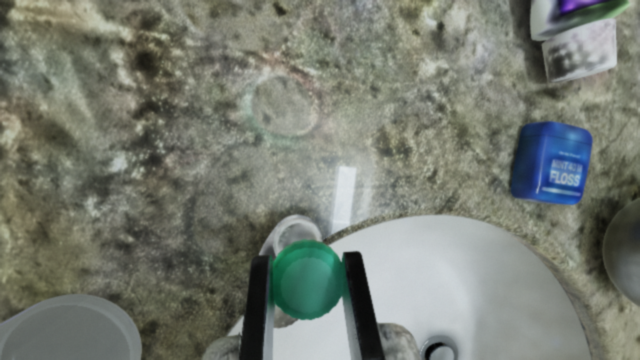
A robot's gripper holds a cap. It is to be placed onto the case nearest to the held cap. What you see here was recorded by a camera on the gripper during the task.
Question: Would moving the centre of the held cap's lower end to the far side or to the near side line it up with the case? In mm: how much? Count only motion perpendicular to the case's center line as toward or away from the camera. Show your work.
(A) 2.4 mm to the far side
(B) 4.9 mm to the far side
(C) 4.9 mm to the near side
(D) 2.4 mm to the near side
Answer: Leading end at (307, 275), case at (298, 244)
Gap along the axis ≈ 30.0 mm
Pushed straight on, it lands at (301, 252)
Its miss has a component of 8.7 px to the far side
Scale that way ≈ 1.78 px/mm
Offset = 8.7 / 1.78 = 4.9 mm
=> C

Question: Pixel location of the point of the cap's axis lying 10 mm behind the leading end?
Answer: (308, 284)

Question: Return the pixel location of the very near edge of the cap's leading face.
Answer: (298, 239)

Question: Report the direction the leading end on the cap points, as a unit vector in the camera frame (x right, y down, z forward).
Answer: [-0.10, 0.02, 0.99]

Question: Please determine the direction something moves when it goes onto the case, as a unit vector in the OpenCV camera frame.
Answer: [-0.15, -0.05, 0.99]
